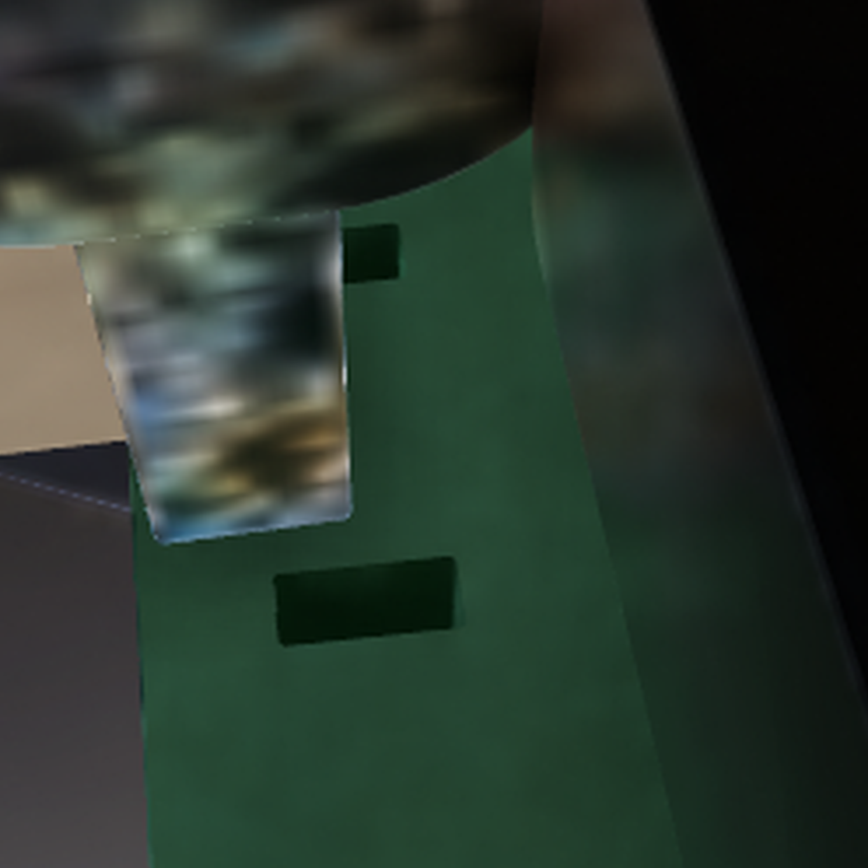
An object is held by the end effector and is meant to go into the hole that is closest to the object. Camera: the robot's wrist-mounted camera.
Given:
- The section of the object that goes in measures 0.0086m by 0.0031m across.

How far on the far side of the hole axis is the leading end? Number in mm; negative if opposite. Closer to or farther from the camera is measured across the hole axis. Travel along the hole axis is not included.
-3.8
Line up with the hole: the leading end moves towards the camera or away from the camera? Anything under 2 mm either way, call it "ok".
Away
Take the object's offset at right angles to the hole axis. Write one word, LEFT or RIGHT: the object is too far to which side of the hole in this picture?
LEFT
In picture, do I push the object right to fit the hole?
Yes
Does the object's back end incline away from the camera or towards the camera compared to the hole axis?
Towards
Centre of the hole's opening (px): (368, 600)
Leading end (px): (249, 498)
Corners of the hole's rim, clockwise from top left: (271, 574), (455, 555), (467, 627), (278, 647)
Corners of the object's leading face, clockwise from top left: (148, 476), (342, 450), (352, 519), (155, 546)
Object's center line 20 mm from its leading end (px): (222, 302)
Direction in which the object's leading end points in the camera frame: [0.06, 0.56, 0.83]
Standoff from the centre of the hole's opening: 17.3 mm
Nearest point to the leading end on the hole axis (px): (358, 412)
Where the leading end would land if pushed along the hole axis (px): (272, 681)
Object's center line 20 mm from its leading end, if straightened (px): (214, 212)
